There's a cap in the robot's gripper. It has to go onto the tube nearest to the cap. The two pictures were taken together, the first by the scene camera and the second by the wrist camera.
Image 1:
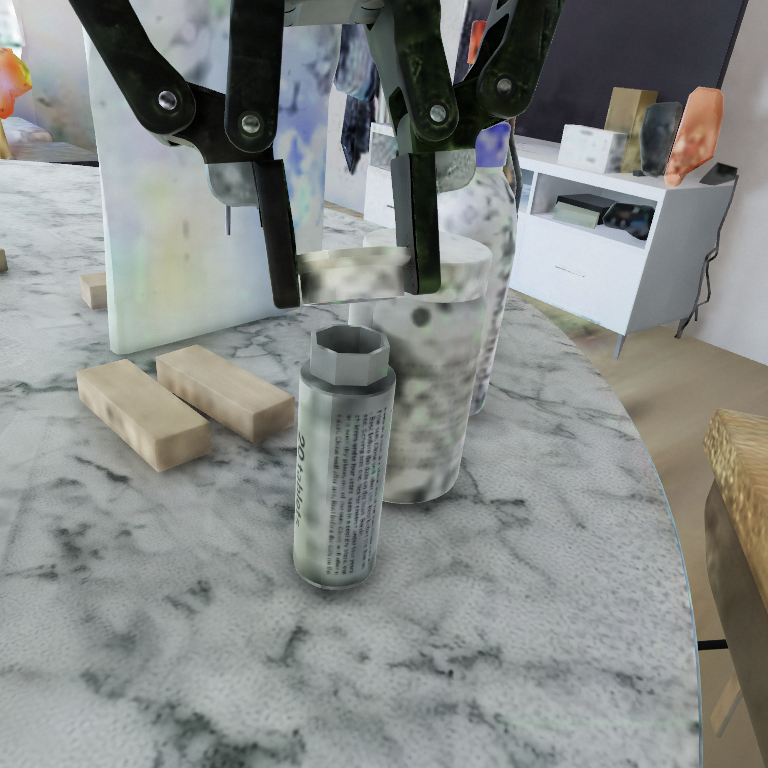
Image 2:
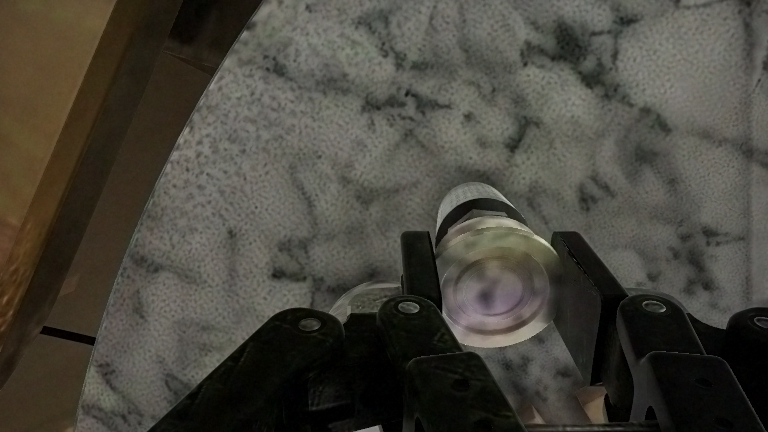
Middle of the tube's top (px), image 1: [350, 339]
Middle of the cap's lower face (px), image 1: [354, 301]
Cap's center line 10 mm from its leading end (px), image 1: [351, 265]
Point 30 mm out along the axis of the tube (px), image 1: [357, 235]
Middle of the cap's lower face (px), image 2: [487, 263]
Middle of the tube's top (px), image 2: [486, 253]
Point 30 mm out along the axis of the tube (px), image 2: [494, 276]
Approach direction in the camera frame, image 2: [0.09, -0.11, 0.99]
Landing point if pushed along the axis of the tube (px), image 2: [484, 255]
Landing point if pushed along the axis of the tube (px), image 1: [351, 338]

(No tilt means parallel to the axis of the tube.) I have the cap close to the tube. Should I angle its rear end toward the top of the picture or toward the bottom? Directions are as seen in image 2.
Top

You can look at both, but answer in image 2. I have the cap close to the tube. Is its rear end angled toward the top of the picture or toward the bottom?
Bottom

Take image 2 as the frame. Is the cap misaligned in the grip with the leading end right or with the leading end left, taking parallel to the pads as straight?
Right

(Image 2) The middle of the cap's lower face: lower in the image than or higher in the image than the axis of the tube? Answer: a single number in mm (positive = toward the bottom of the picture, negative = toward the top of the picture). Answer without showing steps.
0

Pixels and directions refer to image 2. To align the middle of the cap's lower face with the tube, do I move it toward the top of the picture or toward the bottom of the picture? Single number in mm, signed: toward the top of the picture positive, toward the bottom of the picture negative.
0

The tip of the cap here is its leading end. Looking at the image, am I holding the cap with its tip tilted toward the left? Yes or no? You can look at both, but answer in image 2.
Yes

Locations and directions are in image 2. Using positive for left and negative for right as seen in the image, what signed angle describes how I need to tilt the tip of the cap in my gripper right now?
-4°

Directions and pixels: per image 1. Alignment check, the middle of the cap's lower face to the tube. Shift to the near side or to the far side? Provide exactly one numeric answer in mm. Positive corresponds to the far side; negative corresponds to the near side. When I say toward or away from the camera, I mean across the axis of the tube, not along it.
-1

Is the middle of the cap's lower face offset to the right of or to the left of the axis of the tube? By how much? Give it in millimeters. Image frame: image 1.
0 mm

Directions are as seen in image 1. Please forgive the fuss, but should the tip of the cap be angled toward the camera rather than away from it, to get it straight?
No

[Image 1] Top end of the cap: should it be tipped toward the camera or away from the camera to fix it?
toward
